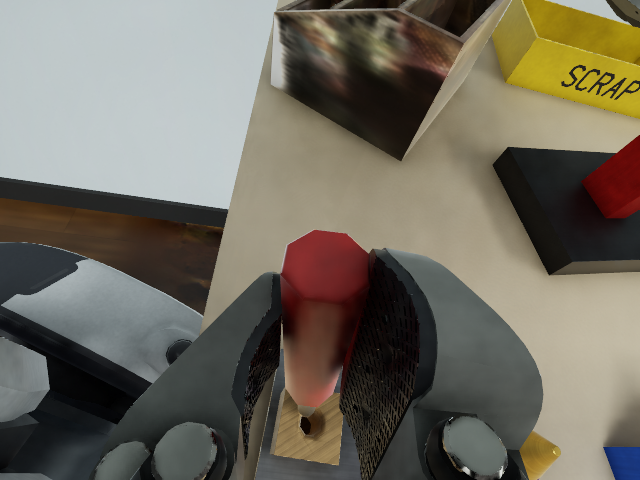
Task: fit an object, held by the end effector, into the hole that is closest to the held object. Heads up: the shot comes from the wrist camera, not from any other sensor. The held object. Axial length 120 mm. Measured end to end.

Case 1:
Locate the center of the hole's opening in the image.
[311, 422]
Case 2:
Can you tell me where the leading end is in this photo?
[306, 407]
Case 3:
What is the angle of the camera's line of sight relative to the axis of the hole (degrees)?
10 degrees
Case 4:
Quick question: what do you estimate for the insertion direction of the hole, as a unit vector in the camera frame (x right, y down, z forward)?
[-0.18, 0.52, 0.84]
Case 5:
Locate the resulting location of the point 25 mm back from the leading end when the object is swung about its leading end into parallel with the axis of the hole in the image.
[315, 400]
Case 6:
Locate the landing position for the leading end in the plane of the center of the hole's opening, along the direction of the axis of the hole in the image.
[305, 407]
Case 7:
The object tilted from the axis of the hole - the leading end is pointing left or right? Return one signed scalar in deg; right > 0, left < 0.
7
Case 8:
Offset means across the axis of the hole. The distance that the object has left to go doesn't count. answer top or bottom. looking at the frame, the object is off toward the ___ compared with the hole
top
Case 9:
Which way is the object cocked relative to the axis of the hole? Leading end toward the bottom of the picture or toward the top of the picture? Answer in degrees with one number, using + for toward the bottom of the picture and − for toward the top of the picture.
7
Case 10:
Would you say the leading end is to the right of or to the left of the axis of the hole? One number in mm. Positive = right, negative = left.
-2.9
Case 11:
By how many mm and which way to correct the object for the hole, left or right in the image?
2.9 mm right
